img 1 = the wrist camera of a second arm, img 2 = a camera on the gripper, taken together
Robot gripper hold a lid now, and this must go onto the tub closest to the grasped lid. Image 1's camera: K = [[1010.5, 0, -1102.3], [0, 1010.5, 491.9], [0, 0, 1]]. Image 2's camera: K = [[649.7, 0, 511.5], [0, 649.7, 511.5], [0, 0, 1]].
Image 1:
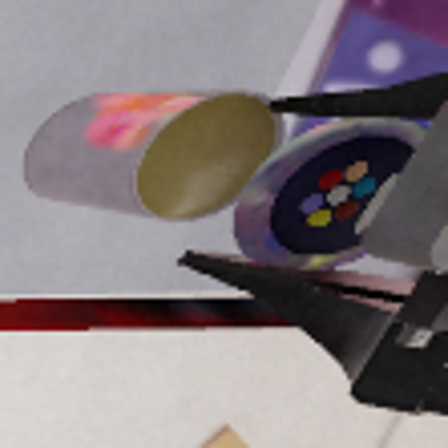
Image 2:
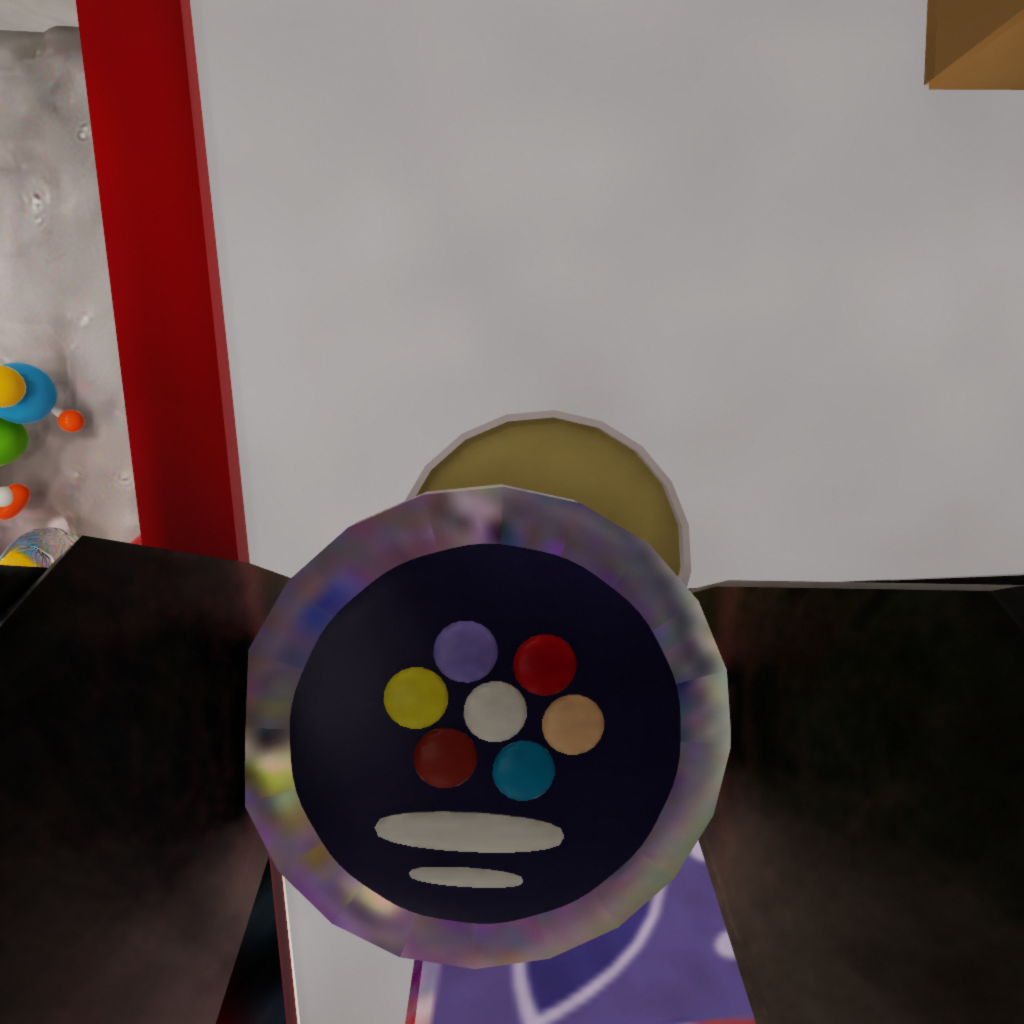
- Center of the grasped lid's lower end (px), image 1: [324, 195]
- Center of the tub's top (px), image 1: [208, 158]
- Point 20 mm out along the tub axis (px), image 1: [275, 163]
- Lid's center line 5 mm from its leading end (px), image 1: [342, 196]
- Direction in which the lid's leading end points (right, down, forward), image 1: [0.12, -0.39, 0.91]
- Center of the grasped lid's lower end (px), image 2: [487, 715]
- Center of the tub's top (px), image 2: [543, 562]
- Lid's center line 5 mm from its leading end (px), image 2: [488, 736]
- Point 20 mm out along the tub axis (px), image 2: [562, 598]
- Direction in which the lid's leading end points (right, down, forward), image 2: [-0.06, -0.09, 0.99]
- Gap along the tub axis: 28 mm
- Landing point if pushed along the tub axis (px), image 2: [483, 631]
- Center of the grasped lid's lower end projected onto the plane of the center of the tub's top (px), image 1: [226, 185]

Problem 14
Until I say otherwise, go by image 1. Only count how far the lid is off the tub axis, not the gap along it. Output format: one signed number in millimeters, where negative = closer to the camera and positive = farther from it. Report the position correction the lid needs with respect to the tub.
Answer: -11

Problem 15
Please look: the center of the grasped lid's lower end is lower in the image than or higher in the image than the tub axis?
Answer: Lower

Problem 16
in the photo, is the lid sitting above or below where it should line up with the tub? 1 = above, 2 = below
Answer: 2

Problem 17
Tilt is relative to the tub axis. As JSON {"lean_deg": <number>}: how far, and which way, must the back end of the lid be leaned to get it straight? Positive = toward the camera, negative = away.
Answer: {"lean_deg": -2}

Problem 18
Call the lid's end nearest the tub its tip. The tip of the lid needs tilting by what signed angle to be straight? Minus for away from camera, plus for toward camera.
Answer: +2°

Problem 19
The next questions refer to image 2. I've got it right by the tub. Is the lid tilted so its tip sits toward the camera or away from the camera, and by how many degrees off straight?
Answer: Tip away from the camera, 2°

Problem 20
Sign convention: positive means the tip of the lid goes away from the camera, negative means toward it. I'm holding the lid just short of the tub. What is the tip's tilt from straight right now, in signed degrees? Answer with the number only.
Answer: 2
